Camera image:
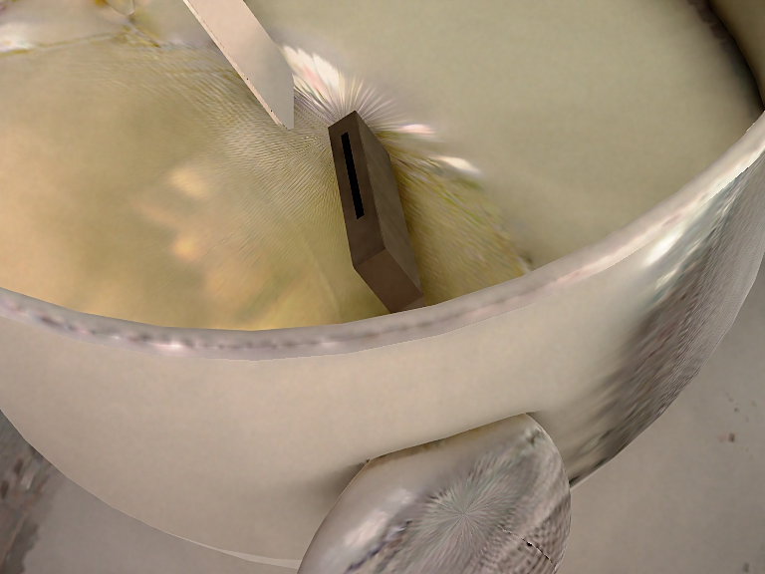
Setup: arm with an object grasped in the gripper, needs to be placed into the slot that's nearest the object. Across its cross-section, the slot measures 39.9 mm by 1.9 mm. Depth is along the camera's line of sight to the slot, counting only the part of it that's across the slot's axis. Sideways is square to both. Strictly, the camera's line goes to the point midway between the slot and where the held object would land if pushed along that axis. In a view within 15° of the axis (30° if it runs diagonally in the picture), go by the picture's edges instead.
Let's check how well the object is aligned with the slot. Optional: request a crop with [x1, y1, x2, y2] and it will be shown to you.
[130, 0, 450, 320]
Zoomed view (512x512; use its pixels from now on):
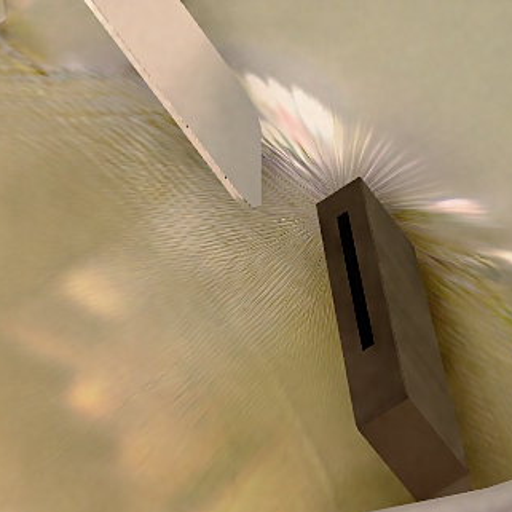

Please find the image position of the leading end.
(259, 168)

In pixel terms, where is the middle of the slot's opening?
(354, 277)

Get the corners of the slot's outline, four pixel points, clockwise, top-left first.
(336, 217), (347, 210), (374, 343), (362, 350)

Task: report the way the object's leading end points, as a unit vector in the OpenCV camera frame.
[0.53, 0.70, 0.48]

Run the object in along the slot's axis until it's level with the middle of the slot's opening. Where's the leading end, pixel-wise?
(289, 206)

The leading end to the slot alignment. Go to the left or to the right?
right

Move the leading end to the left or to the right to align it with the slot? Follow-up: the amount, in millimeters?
right, 1.1 mm

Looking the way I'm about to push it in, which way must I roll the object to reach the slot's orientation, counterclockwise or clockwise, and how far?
Counterclockwise, 3°.

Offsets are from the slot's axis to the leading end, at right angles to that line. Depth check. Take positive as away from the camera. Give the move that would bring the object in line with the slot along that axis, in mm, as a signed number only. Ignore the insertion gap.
-33.6

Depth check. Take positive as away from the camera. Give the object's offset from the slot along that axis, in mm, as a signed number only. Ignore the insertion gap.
+33.6

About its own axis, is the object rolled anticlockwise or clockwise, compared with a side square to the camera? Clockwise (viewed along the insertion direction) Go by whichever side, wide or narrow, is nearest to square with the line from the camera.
clockwise

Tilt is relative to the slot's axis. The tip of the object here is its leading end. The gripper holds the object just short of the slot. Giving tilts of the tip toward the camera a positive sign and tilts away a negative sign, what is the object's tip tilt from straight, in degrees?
+2°
